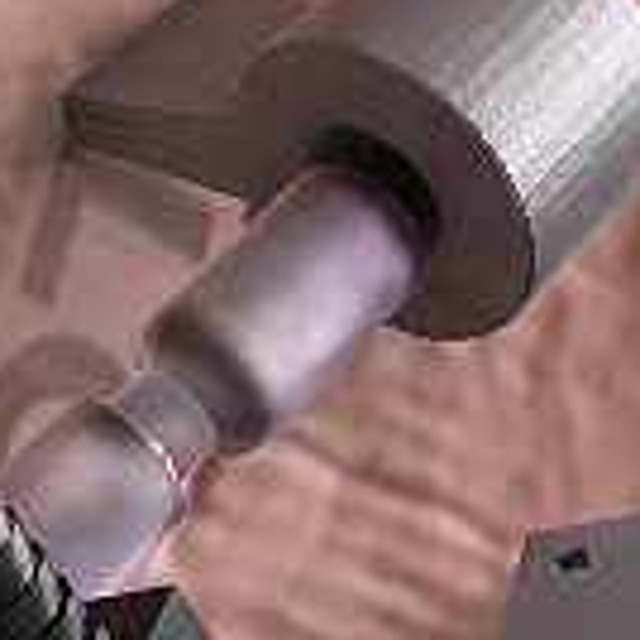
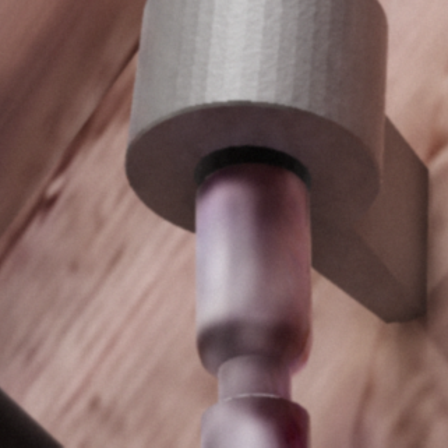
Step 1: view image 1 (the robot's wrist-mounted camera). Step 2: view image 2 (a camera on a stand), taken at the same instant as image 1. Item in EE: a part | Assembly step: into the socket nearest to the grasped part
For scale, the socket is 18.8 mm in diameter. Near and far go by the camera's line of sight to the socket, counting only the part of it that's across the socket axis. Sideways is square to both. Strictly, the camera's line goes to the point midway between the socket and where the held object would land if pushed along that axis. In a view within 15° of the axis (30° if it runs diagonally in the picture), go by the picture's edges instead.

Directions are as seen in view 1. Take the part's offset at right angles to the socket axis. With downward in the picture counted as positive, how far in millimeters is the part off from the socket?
+2 mm
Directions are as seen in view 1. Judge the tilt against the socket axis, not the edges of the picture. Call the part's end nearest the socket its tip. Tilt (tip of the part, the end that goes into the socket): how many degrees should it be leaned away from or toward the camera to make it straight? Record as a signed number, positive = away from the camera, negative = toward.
5°
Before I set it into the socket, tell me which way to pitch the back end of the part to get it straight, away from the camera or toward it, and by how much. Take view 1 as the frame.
Toward the camera by 5°
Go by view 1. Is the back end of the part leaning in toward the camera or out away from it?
away
